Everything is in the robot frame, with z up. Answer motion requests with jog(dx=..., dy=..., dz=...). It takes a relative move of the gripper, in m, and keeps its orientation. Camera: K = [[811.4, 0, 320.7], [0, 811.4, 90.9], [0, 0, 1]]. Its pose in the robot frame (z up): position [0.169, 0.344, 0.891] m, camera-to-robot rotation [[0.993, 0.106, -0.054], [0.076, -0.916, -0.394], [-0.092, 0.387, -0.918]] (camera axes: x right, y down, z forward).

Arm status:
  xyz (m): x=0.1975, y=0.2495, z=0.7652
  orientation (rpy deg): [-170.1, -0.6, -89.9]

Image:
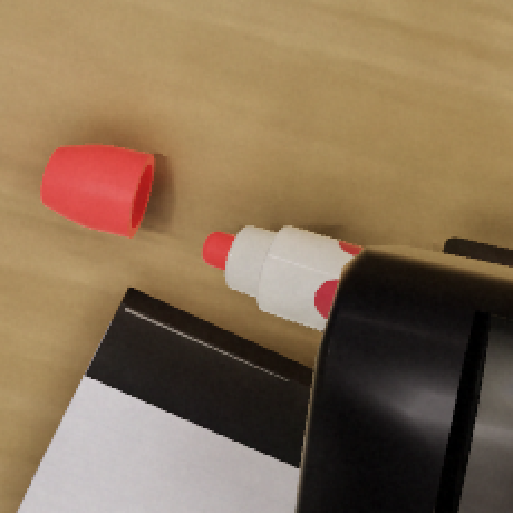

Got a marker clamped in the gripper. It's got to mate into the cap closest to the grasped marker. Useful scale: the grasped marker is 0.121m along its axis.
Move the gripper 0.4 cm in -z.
jog(dx=0.0000, dy=0.0000, dz=-0.0040)
